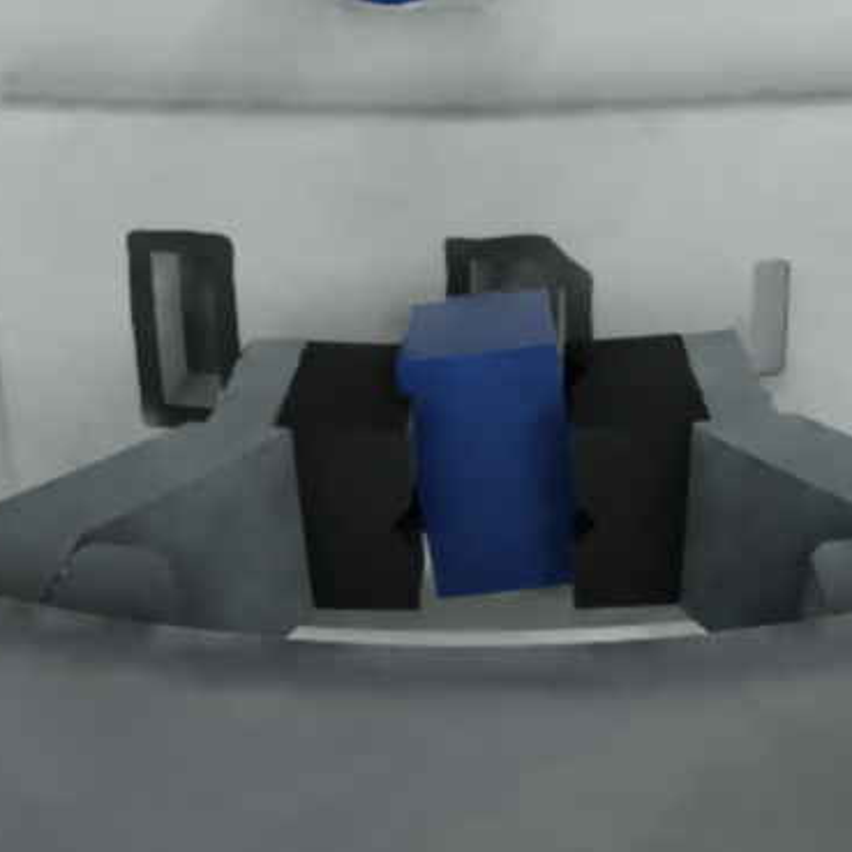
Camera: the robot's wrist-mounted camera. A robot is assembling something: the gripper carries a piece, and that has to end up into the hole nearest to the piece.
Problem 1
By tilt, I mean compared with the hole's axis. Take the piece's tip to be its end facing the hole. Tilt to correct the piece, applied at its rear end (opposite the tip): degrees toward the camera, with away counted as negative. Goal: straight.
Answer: -5°
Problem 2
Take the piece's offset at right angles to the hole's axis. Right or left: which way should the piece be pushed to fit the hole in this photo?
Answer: It should be pushed to the right.
